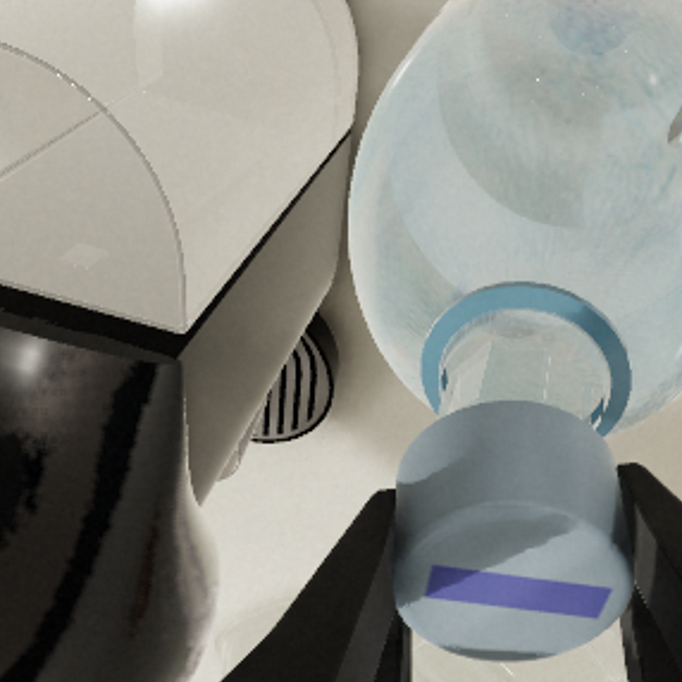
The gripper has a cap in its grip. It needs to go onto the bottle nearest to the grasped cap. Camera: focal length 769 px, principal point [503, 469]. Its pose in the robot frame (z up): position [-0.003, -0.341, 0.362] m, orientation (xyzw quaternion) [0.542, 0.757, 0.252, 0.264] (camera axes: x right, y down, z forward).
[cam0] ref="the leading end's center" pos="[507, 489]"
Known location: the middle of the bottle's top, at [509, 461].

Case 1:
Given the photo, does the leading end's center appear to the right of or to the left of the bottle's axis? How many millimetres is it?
0.4 mm right

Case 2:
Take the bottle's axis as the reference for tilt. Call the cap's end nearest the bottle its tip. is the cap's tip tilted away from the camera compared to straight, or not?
yes

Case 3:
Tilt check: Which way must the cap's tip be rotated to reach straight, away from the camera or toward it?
The tip must be rotated 2° toward the camera.

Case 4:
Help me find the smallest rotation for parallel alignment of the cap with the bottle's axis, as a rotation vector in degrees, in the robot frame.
[9, 3, 0]

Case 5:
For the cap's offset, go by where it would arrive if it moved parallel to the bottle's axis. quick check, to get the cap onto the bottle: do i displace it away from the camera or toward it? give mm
away from the camera, 2.1 mm

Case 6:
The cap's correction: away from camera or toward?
Away from the camera.

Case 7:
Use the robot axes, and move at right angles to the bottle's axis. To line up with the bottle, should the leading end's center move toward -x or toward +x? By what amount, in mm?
2.1 mm +x

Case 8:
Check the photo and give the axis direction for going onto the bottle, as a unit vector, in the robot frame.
[0.00, 0.00, -1.00]
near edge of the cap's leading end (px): [523, 400]
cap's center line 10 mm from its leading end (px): [511, 547]
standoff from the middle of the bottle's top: 7.7 mm
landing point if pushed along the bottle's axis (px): [514, 451]
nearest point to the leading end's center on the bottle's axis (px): [502, 500]
